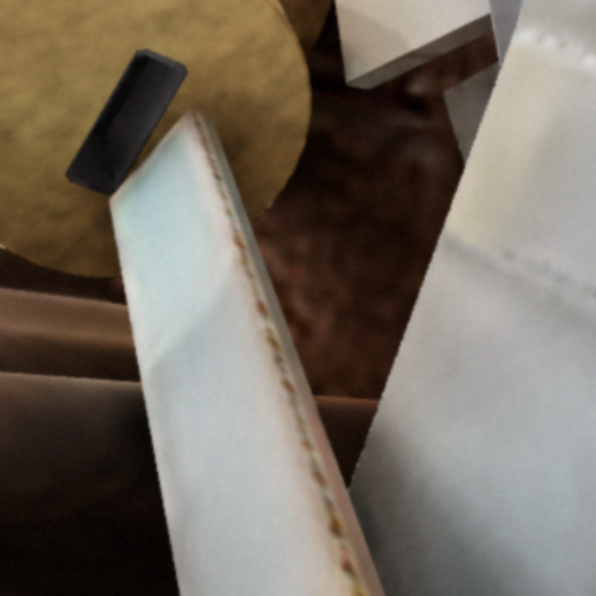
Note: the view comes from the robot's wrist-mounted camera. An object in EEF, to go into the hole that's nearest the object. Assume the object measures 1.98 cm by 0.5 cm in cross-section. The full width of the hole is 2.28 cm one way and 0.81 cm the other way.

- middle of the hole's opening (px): (126, 123)
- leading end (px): (161, 164)
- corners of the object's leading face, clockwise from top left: (191, 106), (216, 124), (131, 220), (106, 202)
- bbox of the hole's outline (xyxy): [67, 52, 186, 192]
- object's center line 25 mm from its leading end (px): (184, 250)
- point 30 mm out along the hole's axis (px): (152, 240)
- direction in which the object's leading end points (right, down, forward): [-0.15, -0.37, 0.92]
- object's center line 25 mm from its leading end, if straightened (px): (186, 263)
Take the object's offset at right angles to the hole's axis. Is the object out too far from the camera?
Yes
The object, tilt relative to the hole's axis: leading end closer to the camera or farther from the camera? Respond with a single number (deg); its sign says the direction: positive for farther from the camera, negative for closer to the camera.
5
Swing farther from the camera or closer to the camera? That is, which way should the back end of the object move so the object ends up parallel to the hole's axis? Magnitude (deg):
5° farther
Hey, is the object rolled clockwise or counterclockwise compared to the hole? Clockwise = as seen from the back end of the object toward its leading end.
clockwise
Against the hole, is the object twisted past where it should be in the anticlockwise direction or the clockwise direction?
clockwise
